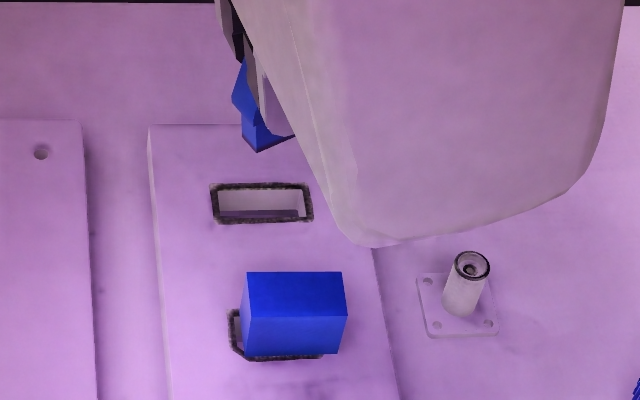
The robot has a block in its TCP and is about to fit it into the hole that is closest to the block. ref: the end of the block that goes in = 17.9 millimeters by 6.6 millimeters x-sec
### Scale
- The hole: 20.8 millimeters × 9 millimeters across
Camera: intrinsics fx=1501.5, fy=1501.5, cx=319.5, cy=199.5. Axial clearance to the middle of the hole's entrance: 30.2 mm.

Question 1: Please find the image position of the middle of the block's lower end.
[284, 130]
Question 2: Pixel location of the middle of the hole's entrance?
[262, 202]
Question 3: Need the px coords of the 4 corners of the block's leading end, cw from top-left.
[241, 137], [310, 107], [326, 123], [256, 154]
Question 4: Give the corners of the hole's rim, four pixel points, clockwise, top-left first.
[216, 188], [302, 187], [307, 217], [220, 218]
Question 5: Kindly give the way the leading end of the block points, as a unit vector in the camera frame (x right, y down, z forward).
[0.01, 0.69, 0.72]
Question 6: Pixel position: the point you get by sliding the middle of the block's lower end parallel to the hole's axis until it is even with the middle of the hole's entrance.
[268, 214]
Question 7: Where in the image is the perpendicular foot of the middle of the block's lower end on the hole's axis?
[277, 118]
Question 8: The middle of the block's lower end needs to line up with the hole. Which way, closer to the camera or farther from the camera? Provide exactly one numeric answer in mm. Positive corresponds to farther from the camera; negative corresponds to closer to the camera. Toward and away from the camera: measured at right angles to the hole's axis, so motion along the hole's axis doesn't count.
3
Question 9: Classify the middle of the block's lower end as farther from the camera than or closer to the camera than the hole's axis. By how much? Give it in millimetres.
closer, 3 mm
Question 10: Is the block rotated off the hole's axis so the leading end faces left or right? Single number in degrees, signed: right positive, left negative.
10
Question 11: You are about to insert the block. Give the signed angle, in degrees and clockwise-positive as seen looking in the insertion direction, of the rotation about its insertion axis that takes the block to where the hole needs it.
+24°
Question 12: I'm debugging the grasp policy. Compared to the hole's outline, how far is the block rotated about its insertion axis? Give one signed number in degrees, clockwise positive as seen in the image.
-24°
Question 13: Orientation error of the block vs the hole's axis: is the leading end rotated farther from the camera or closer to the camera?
closer
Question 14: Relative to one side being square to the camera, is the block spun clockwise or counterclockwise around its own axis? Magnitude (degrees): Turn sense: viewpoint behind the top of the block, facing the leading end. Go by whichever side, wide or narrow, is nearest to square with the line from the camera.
counterclockwise, 30°
